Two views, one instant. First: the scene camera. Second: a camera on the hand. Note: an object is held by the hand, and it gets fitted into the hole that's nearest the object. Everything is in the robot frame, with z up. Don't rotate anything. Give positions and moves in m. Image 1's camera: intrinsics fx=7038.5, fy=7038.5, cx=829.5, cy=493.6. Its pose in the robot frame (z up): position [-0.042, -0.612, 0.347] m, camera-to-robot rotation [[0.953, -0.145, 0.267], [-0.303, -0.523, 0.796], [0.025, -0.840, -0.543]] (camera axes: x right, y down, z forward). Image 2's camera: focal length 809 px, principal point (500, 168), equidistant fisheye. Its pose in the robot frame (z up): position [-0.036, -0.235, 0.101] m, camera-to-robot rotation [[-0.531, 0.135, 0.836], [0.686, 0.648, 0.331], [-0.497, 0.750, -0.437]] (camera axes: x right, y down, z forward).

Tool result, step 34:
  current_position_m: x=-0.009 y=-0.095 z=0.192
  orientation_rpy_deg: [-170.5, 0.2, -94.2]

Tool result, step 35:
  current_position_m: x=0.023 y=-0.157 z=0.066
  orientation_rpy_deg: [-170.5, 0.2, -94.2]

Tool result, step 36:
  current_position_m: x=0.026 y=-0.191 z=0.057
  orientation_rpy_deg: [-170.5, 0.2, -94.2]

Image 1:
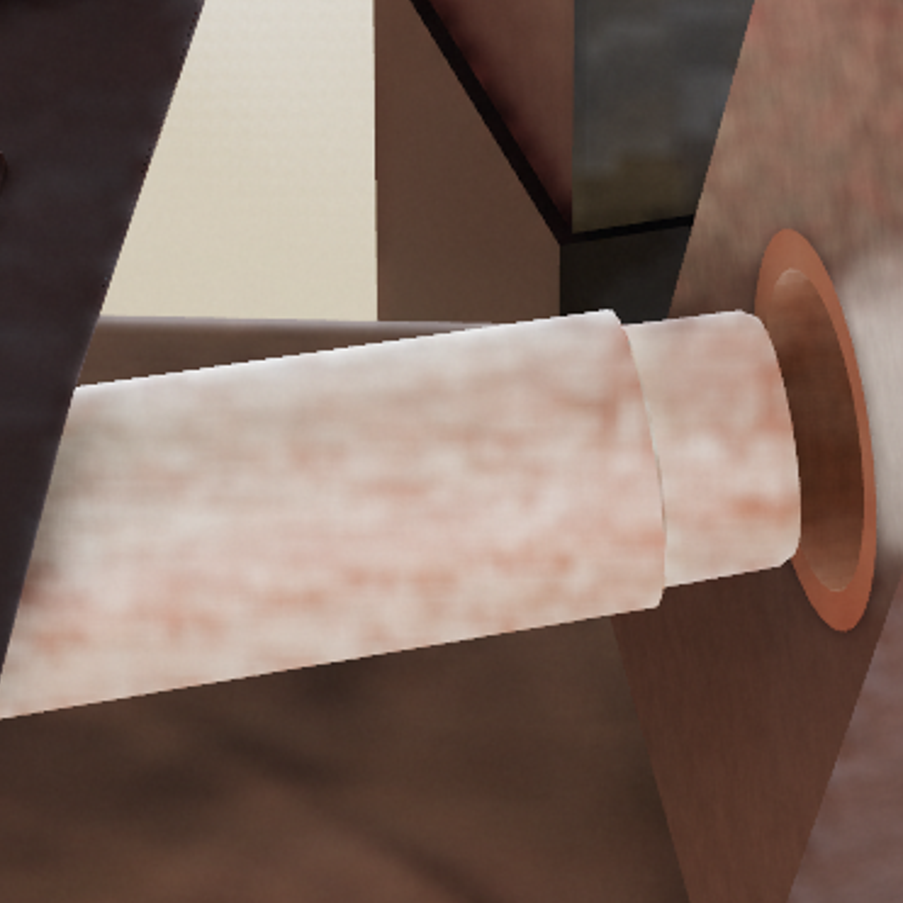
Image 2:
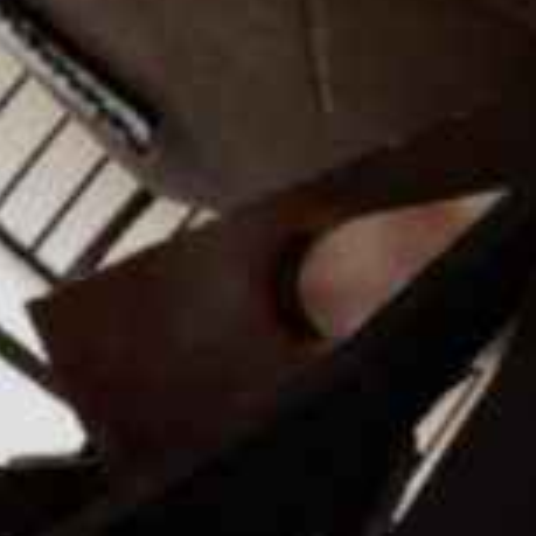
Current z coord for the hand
0.057 m

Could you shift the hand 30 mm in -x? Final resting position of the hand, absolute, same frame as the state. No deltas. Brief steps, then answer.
Now at x=0.026 y=-0.191 z=0.057
Move by x=-0.030 y=0.000 z=0.000
x: 0.026 - 0.030 = -0.004
y: -0.191 + 0.000 = -0.191
z: 0.057 + 0.000 = 0.057
=> x=-0.004 y=-0.191 z=0.057

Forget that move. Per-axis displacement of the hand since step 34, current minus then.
x=0.035 y=-0.096 z=-0.135

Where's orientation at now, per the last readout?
[-170.5, 0.2, -94.2]
